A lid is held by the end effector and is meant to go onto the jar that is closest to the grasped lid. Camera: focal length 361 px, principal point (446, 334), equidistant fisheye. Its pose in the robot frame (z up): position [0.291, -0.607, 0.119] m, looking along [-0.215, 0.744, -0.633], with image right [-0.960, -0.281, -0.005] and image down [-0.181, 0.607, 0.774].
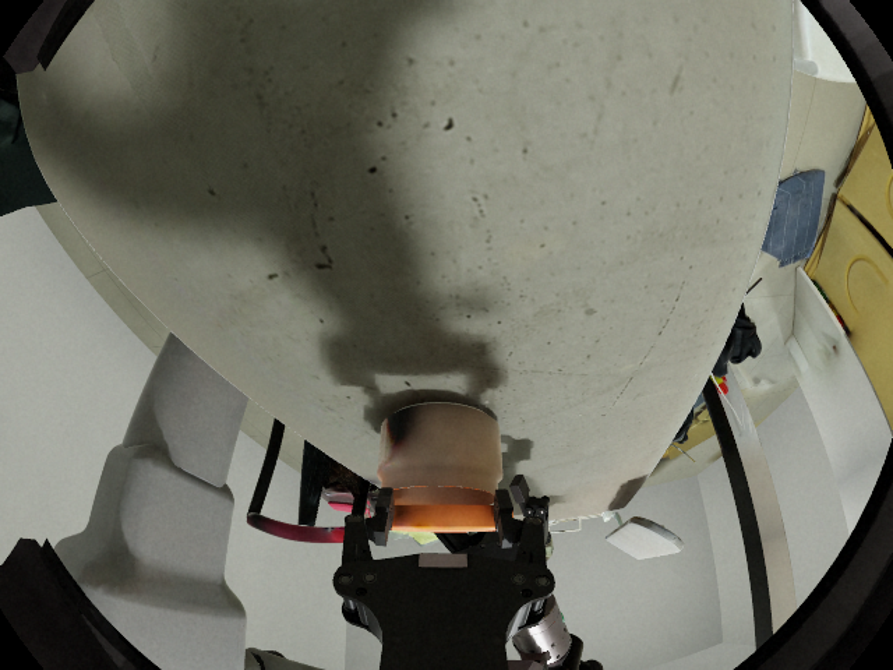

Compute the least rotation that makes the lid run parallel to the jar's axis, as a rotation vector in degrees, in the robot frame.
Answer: [7, 2, 0]

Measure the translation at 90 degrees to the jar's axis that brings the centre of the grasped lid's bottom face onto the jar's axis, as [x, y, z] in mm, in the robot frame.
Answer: [0.3, 13.7, 0.0]

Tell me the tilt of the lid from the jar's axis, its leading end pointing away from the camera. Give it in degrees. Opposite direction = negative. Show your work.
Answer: If it were straight, the lid would be seen about 79° from end-on
It's seen about 86° from end-on
Its rear end leans 86 - 79 = 7° away from the camera, so its leading end points towards the camera
Answer: -7

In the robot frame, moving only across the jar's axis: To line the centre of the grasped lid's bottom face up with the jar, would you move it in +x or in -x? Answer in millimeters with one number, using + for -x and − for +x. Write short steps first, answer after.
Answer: Move right ≈ -4.0 mm, along [-0.96, -0.27, 0.00]
Move away from the camera ≈ 13.1 mm, along [-0.27, 0.96, 0.00]
x: -4.0 × -0.96 + 13.1 × -0.27 = 0.3 mm
Answer: -0.3

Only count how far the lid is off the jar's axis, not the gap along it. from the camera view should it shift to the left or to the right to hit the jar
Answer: to the left

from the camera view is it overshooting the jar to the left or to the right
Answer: to the right

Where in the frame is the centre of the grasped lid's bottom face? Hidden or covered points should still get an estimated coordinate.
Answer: (445, 510)

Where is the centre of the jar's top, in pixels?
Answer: (439, 500)

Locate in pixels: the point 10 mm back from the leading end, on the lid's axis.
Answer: (445, 525)

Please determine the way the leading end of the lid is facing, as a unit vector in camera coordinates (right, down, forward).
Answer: [0.00, -0.84, 0.54]

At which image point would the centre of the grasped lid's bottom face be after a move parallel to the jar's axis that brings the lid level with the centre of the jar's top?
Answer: (445, 496)
